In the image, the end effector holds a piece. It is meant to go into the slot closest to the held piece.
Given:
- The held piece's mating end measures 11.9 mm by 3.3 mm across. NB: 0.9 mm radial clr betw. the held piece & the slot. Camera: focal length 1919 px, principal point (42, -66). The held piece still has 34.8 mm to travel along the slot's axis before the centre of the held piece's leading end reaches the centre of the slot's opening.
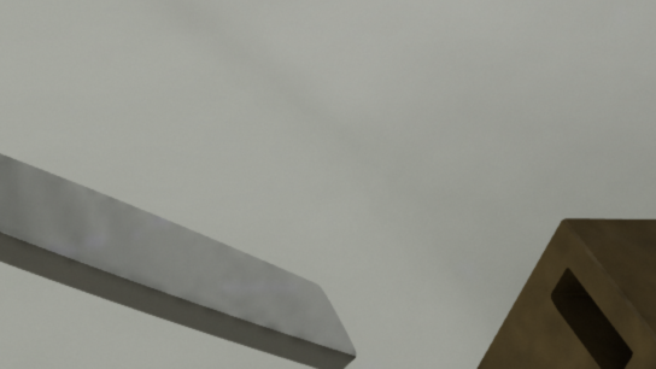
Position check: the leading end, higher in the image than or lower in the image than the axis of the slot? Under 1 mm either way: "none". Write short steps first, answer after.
Leading end at (329, 329), slot at (590, 324)
Gap along the axis ≈ 34.8 mm
Pushed straight in, it lands at (589, 323)
Its miss has a component of 0.9 px toward the top of the picture
Scale that way ≈ 9.16 px/mm
Offset = 0.9 / 9.16 = 0.1 mm
So: none

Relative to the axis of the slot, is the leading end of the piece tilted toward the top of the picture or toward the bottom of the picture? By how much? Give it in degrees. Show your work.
Leading end at (329, 329)
30 mm back along its center line: (130, 256)
If it were straight, that would be at (72, 335)
The difference has a component of 75.8 px toward the top of the picture
At about 10.63 px/mm, that's 75.8 / 10.63 = 7.1 mm
Its rear end leans asin(7.1 / 30) = 14° that way, so its leading end points toward the bottom of the picture
So: Down, 14°

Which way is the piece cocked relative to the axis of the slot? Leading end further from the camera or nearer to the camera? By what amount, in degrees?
Further, 17°

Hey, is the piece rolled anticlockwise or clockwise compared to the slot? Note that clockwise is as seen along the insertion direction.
Clockwise
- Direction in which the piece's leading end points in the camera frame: [0.72, 0.35, 0.60]
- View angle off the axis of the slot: 48°
